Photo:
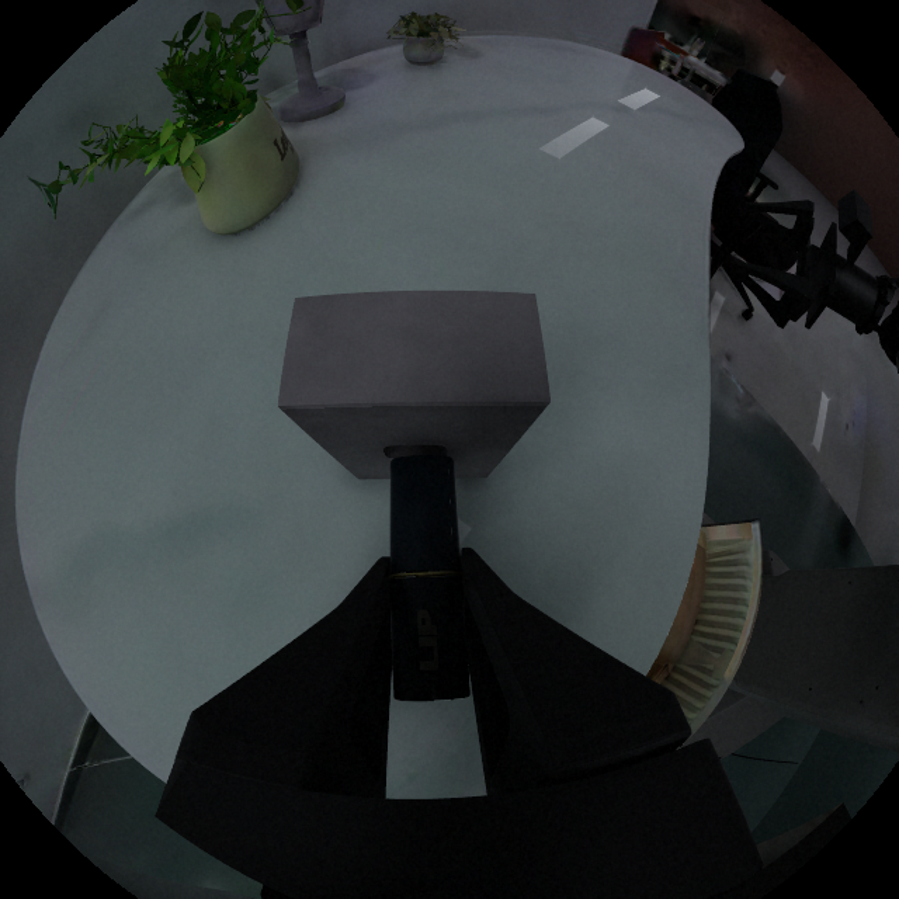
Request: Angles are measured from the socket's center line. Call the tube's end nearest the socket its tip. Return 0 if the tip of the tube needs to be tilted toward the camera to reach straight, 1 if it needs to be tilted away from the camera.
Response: 0

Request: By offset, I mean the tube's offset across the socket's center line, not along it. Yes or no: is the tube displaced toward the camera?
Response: Yes

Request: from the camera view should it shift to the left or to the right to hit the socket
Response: to the left
